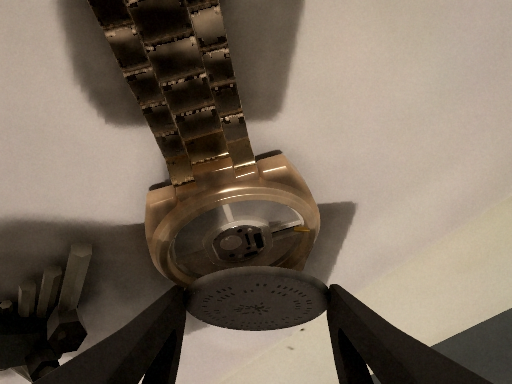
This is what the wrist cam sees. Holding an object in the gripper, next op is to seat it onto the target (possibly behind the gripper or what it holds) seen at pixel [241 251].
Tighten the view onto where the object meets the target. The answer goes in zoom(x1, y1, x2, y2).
zoom(150, 84, 450, 384)
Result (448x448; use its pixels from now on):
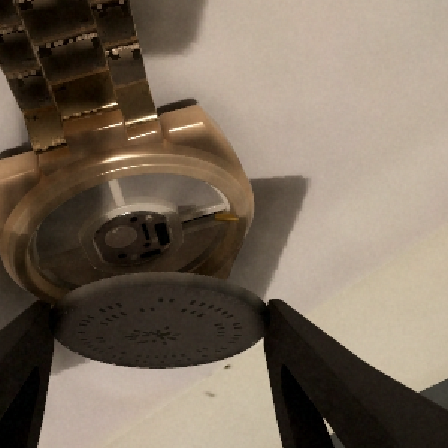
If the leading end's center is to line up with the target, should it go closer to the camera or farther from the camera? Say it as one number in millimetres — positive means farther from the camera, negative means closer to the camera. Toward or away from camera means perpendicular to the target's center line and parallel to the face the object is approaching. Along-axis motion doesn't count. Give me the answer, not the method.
-23
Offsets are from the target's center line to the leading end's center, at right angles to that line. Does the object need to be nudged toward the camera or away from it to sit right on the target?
Toward it
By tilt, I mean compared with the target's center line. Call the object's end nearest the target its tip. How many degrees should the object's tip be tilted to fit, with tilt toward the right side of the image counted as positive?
-13°
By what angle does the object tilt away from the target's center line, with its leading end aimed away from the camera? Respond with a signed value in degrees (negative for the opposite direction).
-2
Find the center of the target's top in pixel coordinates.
x=136, y=250
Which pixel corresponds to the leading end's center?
x=159, y=324
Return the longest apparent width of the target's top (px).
243 px
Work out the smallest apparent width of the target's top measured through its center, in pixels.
142 px
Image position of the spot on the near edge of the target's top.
x=115, y=168
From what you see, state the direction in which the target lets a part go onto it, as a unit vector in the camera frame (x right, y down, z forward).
[-0.23, -0.68, 0.70]
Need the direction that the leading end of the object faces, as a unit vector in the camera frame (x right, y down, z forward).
[-0.01, -0.74, 0.67]
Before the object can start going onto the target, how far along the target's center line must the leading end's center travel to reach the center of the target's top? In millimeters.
6 mm
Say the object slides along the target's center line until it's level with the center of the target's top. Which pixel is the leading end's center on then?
x=153, y=301
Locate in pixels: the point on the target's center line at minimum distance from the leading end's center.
x=142, y=275
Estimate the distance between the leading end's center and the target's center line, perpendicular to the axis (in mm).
23 mm
